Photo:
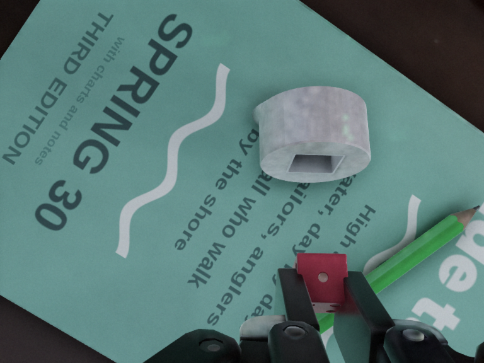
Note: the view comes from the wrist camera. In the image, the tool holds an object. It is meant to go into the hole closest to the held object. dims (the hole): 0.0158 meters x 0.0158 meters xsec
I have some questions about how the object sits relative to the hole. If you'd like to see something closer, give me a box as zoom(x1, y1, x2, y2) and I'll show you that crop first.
zoom(170, 50, 430, 310)
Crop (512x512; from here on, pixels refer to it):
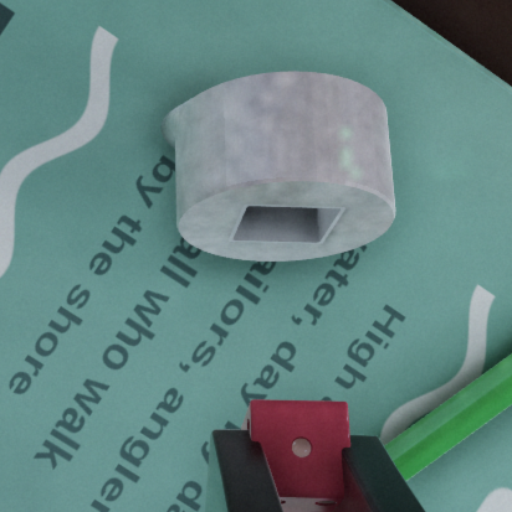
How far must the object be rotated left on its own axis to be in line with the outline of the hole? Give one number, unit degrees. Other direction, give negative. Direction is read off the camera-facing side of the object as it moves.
-3
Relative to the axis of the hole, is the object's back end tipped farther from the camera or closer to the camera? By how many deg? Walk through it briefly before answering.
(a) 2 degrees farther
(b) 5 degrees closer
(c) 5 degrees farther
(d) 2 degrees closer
If it were straight, the object would be seen about 78° from end-on
It's seen about 73° from end-on
Its back end leans 78 - 73 = 5° closer to the camera, so its leading end points farther from the camera
Final answer: b
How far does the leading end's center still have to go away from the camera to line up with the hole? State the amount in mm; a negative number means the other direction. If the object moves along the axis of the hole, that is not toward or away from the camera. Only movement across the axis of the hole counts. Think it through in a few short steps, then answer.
Leading end at (292, 414), hole at (284, 225)
Gap along the axis ≈ 34.1 mm
Pushed straight in, it lands at (281, 213)
Its miss has a component of 11.9 px closer to the camera
Scale that way ≈ 2.21 px/mm
Offset = 11.9 / 2.21 = 5.4 mm
Final answer: 5.4
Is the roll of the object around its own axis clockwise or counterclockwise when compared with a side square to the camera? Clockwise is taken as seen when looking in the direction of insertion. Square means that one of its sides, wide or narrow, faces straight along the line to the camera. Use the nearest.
Clockwise
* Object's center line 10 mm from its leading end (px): (295, 477)
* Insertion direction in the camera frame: [0.00, -0.94, 0.34]
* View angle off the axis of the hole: 68 degrees
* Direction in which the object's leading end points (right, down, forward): [0.02, -0.90, 0.43]
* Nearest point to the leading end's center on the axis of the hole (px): (295, 420)
